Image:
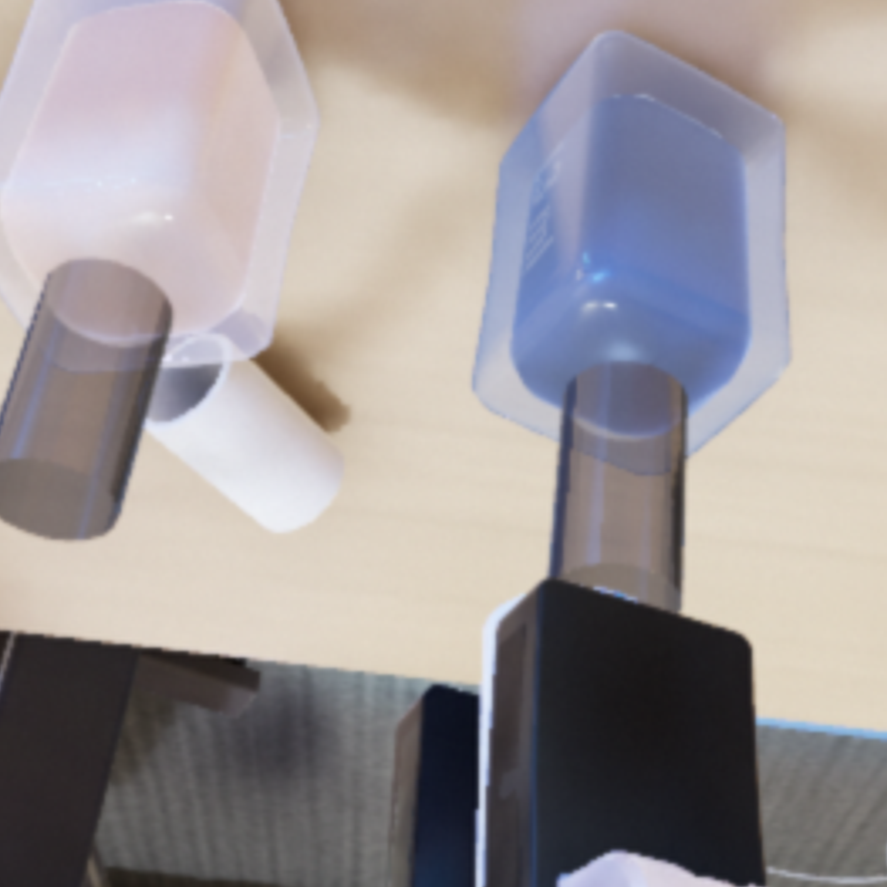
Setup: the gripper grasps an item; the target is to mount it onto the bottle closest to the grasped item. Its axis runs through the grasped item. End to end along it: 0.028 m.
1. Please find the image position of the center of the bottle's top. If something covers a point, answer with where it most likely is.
(614, 601)
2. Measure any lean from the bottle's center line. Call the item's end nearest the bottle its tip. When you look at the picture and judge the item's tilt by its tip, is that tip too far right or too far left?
The tip is too far left.
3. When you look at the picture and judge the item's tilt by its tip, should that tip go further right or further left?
The tip should go further right.
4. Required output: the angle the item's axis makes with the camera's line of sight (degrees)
59°
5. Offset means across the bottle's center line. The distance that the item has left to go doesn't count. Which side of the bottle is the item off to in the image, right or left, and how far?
Left, 3.7 mm
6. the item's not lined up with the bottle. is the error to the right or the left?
to the left
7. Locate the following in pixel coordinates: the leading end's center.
(573, 634)
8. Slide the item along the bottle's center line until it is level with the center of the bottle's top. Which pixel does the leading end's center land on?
(575, 600)
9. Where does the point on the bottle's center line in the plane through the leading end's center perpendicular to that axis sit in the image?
(612, 635)
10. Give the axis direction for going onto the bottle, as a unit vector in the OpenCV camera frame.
[0.09, -0.82, 0.56]
